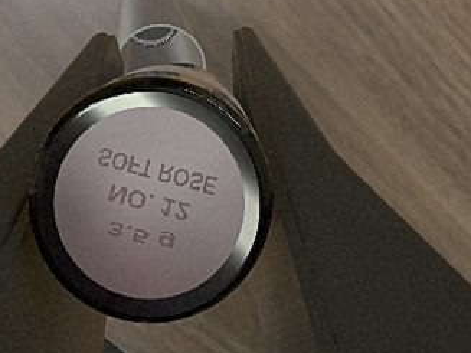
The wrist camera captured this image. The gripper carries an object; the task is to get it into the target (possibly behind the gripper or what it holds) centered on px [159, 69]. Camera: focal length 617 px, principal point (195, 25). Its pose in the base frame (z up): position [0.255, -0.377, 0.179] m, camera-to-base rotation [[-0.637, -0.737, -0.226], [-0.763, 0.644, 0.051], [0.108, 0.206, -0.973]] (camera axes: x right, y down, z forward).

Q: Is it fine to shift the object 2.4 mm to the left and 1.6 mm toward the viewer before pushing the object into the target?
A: No. Tilt the object's back end 4 degrees to the right and 14 degrees away from the viewer, pivoting on its leading end. Then make that move, and guide it straight in.
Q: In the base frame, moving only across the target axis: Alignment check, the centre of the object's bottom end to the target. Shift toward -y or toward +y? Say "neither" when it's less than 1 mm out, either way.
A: +y
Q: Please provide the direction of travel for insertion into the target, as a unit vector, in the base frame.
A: [0.00, 0.00, -1.00]
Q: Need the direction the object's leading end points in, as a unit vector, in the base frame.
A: [-0.25, 0.05, -0.97]
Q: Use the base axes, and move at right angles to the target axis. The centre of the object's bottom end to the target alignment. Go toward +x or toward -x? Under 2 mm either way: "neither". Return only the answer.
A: +x
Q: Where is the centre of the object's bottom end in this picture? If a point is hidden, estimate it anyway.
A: (181, 108)
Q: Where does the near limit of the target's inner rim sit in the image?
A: (150, 27)
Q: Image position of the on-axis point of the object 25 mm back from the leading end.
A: (174, 130)
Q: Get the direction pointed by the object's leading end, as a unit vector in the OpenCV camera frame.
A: [0.02, 0.02, 1.00]
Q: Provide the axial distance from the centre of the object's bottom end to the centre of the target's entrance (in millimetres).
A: 20.7
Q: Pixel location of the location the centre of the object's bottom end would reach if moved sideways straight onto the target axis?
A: (166, 103)
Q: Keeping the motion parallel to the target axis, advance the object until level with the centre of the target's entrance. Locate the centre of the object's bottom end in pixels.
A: (172, 74)
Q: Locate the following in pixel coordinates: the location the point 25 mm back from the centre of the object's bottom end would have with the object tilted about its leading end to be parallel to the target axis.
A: (197, 172)
